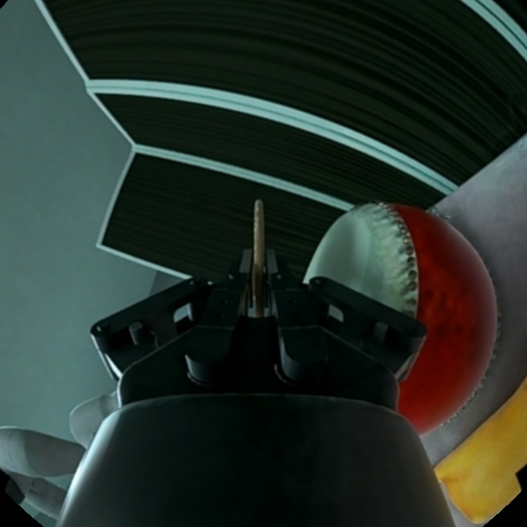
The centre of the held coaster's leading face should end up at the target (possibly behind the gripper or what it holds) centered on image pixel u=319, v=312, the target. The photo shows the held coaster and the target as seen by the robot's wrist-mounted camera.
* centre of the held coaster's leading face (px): (262, 294)
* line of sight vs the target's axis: 70 deg
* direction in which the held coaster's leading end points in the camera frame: [1.00, -0.01, 0.02]
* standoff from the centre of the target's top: 54.2 mm
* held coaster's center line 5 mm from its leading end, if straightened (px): (256, 292)
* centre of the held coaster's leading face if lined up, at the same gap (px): (261, 297)
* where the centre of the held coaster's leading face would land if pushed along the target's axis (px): (321, 309)
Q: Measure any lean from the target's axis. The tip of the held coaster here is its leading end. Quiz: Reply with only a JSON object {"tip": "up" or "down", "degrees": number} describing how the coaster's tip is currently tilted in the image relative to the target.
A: {"tip": "up", "degrees": 16}
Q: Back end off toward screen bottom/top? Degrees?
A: Toward screen bottom, 16°
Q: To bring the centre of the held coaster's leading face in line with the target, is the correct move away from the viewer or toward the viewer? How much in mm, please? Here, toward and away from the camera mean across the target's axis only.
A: Unclear from this view: somewhere between 3.0 mm toward and 8.0 mm away. I'd look again from closer, or from another side.
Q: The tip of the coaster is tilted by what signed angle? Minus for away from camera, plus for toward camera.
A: +5°
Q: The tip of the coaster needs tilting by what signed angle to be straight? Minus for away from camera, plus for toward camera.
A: -5°
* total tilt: 17 deg
